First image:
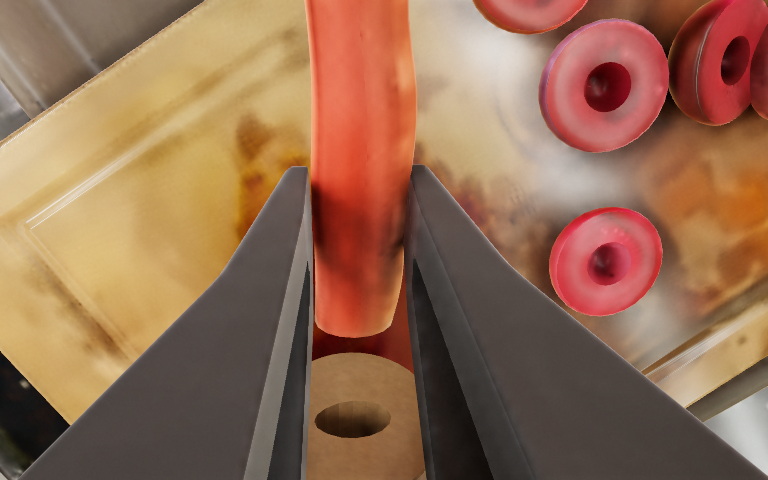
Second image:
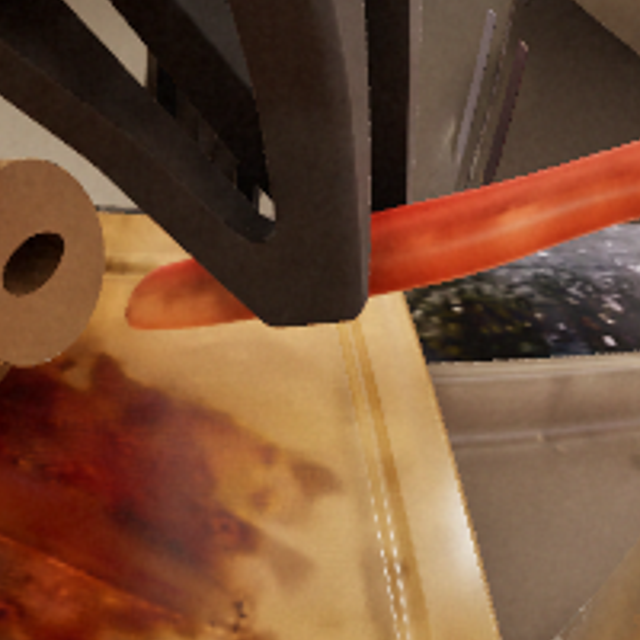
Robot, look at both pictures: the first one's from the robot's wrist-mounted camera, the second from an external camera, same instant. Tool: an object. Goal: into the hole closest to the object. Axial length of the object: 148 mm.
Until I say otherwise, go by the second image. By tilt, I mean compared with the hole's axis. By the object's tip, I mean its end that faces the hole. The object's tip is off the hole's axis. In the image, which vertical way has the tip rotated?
Down
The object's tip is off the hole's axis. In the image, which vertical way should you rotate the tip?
Up
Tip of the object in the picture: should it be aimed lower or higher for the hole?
higher
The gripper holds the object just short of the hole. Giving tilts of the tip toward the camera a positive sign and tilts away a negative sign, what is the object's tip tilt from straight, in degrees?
-7°
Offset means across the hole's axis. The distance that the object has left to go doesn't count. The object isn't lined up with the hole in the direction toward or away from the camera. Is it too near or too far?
Too far
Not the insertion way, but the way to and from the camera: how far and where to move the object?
2.6 mm closer to the camera
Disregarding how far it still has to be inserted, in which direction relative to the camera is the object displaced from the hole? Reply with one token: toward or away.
away
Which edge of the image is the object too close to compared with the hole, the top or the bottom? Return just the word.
bottom
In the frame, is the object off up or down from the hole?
down
